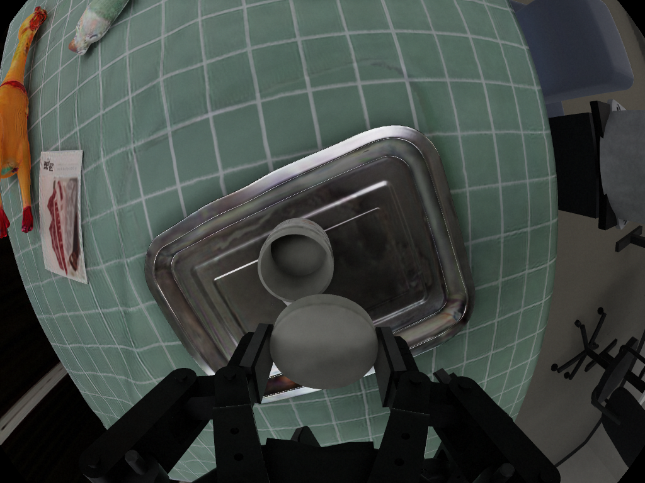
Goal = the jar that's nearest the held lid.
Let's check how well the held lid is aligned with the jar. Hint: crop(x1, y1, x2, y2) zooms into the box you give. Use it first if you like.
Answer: crop(230, 200, 460, 430)
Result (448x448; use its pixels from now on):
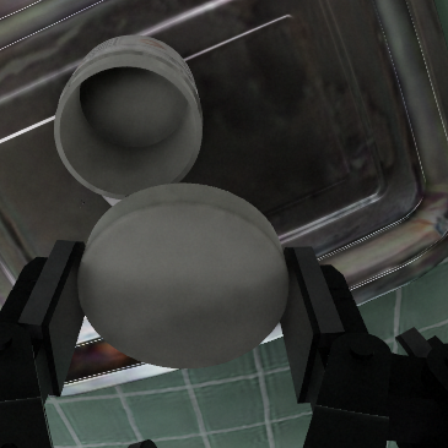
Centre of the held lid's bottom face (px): (183, 271)
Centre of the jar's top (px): (127, 133)
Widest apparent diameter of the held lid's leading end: 199 px
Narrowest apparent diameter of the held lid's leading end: 160 px
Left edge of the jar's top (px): (53, 131)
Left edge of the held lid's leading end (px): (84, 265)
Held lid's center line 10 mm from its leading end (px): (182, 293)
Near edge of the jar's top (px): (127, 59)
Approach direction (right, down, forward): [-0.04, -0.24, 0.97]
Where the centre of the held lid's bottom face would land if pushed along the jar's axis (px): (178, 210)

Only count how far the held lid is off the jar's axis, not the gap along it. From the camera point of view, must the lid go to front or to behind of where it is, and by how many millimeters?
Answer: To front, 26.5 mm

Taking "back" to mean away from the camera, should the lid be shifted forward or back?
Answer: forward

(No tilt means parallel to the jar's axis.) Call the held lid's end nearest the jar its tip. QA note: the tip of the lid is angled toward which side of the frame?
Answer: Right

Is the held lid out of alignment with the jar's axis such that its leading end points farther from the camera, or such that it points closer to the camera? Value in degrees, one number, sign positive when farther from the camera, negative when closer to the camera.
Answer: 0
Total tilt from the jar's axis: 4°
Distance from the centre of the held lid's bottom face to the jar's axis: 31.2 mm
